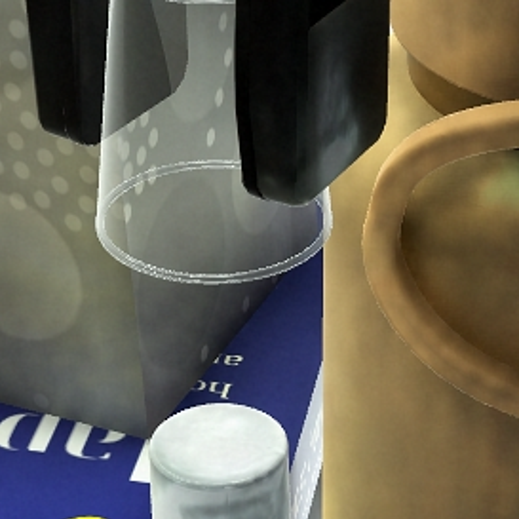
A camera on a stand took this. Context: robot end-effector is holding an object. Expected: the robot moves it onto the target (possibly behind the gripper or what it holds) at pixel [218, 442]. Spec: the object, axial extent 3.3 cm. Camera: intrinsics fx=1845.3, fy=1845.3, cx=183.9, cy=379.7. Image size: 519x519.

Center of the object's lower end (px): (213, 222)
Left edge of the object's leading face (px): (95, 224)
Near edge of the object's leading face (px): (216, 285)
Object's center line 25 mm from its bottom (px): (211, 22)
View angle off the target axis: 53 deg
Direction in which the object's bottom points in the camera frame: [0.02, 0.82, 0.57]

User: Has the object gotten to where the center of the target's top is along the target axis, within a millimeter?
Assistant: No
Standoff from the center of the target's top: 30.4 mm
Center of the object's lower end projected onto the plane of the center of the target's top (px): (221, 430)

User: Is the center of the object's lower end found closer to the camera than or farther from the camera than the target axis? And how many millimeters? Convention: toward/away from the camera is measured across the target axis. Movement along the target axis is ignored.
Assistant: Farther, 2.4 mm

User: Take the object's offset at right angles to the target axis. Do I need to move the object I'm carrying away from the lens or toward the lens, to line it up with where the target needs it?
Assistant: I need to move it toward the lens.

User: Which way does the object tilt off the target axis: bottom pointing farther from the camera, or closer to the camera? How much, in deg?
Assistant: 0 deg

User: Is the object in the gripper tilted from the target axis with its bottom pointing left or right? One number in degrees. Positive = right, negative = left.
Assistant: -1

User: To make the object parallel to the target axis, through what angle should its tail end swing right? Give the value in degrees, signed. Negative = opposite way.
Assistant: -1
